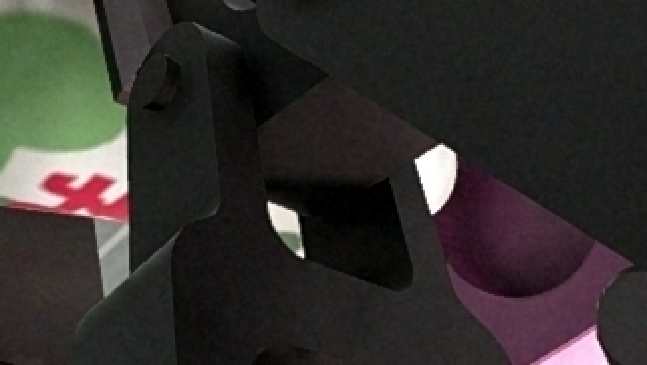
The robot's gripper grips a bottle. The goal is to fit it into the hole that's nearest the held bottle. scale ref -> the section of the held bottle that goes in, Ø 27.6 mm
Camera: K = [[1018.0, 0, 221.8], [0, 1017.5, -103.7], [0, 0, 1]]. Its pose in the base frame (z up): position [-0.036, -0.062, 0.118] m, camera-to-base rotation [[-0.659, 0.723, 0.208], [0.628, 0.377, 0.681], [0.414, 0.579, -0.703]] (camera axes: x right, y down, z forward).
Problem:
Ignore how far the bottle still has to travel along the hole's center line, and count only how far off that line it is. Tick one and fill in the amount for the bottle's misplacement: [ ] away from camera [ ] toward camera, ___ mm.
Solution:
Away from camera, 13.3 mm
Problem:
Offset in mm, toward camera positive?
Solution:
-13.3 mm
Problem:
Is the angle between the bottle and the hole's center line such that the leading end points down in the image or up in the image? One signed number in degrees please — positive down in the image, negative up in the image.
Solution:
-3
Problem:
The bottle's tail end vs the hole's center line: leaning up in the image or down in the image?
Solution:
Down
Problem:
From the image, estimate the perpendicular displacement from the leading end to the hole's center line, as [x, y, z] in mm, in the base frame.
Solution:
[-7.6, -0.1, 10.9]
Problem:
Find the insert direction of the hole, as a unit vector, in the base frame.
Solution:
[-0.01, 1.00, 0.00]
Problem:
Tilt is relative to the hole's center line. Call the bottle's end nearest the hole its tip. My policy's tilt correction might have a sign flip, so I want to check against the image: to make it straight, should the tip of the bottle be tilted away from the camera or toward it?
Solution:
The tip should be tilted away from the camera.
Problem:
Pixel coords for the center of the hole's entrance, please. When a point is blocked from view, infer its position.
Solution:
(509, 196)
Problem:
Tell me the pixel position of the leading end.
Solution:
(418, 168)
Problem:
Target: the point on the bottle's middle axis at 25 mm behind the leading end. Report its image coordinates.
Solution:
(317, 140)
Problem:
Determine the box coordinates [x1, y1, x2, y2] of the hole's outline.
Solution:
[425, 103, 603, 297]
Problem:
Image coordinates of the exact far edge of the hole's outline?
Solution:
(430, 166)
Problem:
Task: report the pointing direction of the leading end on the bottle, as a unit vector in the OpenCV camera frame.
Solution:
[0.74, 0.33, 0.58]
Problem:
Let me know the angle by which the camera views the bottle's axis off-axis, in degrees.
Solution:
39
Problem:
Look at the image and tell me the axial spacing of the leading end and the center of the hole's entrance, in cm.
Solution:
0.76
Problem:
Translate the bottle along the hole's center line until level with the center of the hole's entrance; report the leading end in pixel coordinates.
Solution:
(440, 176)
